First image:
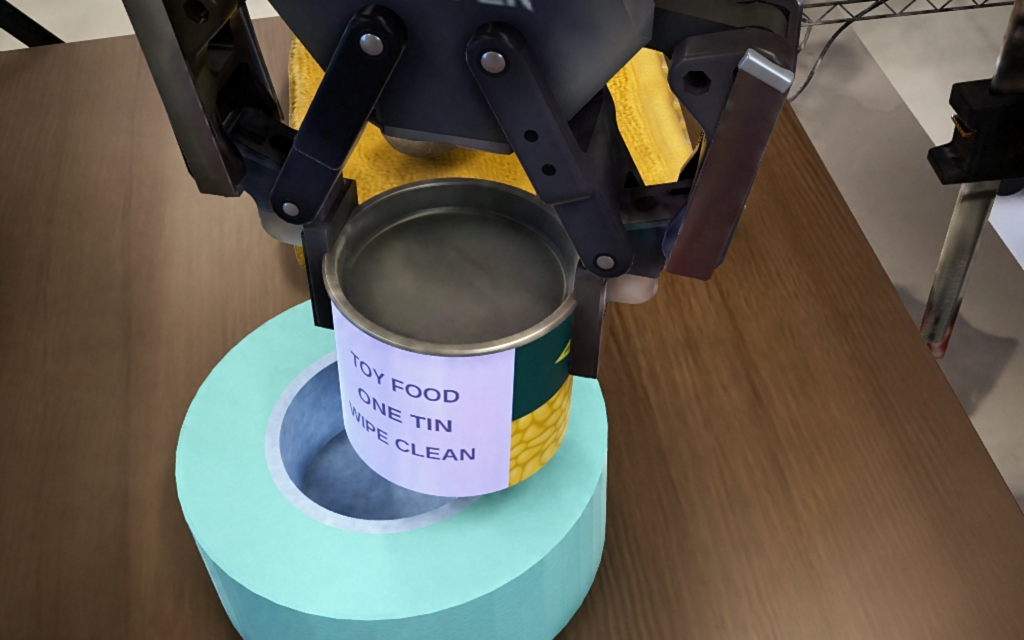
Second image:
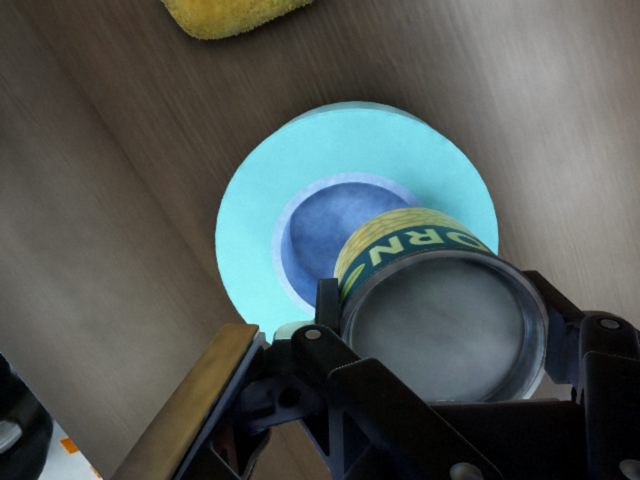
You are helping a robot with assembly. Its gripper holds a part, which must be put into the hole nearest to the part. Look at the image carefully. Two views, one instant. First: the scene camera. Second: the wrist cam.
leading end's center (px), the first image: [456, 407]
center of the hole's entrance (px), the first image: [391, 426]
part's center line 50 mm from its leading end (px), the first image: [456, 275]
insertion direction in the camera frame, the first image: [0.05, 0.70, 0.72]
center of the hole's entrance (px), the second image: [353, 254]
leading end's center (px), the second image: [409, 280]
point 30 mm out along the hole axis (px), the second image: [353, 282]
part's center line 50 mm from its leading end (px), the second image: [437, 341]
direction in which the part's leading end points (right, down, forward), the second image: [0.01, -0.30, 0.95]
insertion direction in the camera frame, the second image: [0.07, -0.35, 0.94]
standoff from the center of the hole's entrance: 20 mm
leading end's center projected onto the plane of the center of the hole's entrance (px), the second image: [404, 262]
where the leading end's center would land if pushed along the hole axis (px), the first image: [462, 450]
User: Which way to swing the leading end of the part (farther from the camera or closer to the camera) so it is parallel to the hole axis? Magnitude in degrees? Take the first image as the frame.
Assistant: farther, 1°
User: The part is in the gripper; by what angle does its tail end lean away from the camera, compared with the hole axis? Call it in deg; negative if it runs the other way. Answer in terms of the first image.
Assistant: 1
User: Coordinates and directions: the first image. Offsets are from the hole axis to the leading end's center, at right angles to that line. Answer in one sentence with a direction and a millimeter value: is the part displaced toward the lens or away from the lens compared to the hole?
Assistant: It is displaced 14 mm toward the lens.
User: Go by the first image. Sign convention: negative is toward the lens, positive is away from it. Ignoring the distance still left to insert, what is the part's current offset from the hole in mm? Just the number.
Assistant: -14
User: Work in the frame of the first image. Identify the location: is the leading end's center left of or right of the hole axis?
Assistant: right
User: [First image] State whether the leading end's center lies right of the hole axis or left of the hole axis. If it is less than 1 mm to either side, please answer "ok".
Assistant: right
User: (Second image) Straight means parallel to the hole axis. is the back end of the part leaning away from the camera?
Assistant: no
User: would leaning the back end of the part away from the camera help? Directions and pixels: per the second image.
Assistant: yes
